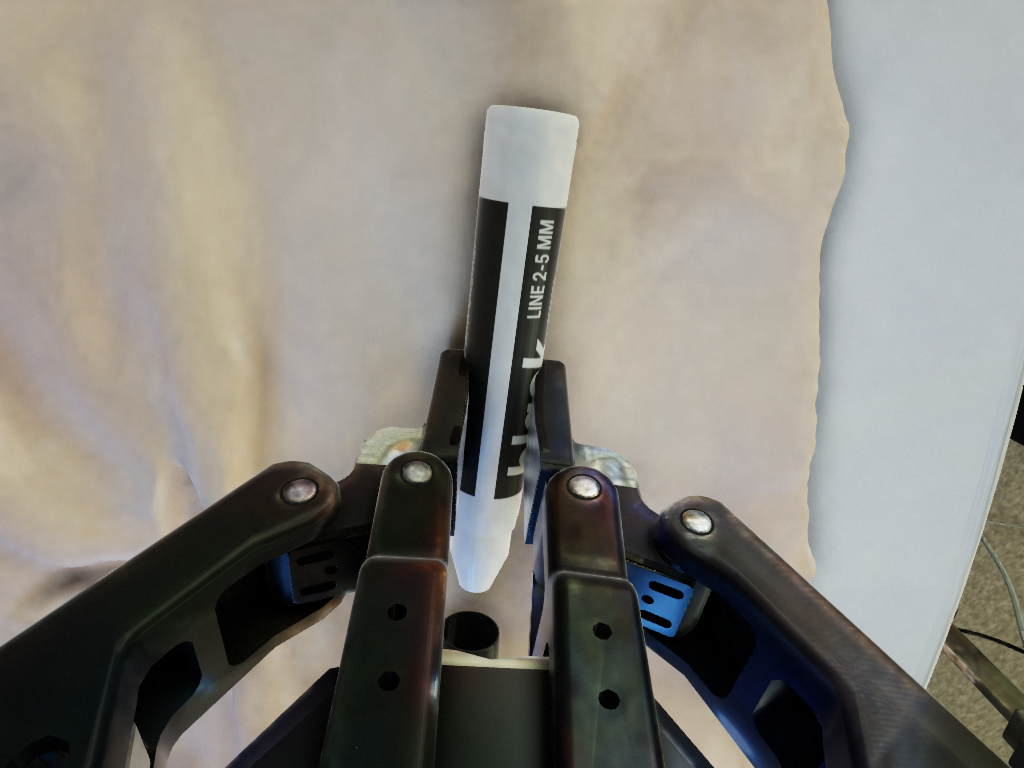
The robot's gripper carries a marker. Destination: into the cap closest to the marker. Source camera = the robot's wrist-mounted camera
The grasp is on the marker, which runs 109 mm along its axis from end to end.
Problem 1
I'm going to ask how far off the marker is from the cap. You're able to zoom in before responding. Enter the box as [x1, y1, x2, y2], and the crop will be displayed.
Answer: [300, 400, 640, 740]
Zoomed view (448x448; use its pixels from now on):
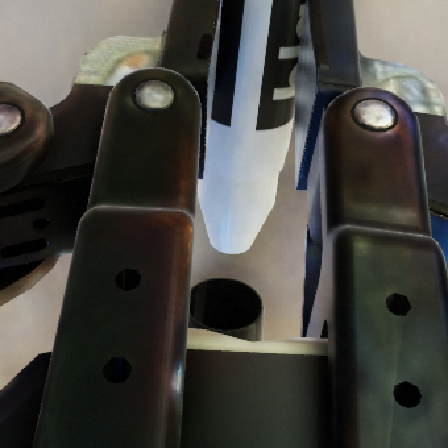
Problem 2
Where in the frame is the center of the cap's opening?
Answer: (224, 303)
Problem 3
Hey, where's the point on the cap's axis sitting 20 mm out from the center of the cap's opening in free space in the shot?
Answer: (234, 217)
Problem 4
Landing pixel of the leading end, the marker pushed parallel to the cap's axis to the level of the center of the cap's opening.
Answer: (222, 308)
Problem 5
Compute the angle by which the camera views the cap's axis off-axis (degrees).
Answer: 50
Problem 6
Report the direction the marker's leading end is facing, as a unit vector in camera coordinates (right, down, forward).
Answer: [-0.12, 0.94, 0.33]
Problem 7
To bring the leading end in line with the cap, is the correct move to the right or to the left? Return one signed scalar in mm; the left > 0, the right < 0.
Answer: -0.2
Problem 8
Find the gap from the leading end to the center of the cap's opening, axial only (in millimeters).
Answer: 15.9
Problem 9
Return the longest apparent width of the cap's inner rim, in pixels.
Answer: 74
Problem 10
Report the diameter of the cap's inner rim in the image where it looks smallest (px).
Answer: 51
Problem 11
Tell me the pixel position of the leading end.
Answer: (230, 240)
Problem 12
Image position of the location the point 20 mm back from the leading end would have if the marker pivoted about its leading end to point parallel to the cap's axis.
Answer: (241, 147)
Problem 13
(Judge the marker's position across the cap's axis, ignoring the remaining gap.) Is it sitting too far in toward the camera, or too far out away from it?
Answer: Too far in toward the camera
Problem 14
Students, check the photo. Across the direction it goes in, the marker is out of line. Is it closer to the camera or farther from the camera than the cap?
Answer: Closer
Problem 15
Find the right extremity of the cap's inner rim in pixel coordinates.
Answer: (261, 307)
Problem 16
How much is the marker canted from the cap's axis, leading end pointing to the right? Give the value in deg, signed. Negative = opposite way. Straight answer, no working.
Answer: 0
